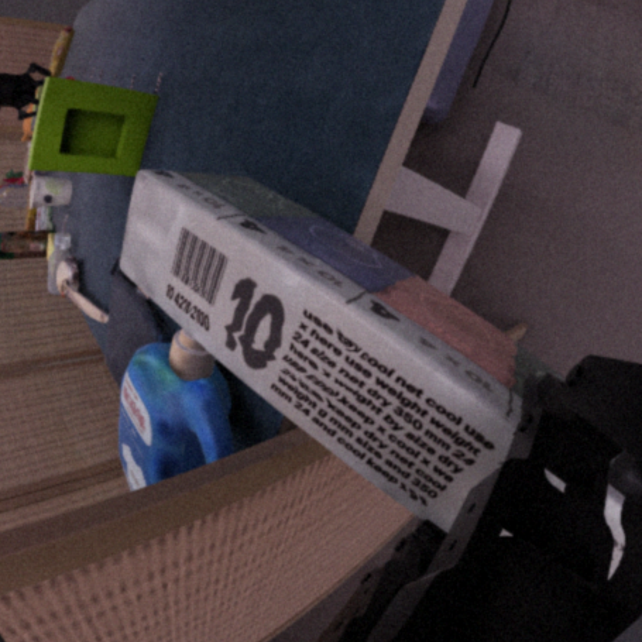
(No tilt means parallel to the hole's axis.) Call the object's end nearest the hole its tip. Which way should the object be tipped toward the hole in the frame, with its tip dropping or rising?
dropping
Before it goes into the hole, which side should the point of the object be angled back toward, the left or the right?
It should be angled back toward the right.
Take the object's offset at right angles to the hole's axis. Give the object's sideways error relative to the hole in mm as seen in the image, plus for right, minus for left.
-21 mm
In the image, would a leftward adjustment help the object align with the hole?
No
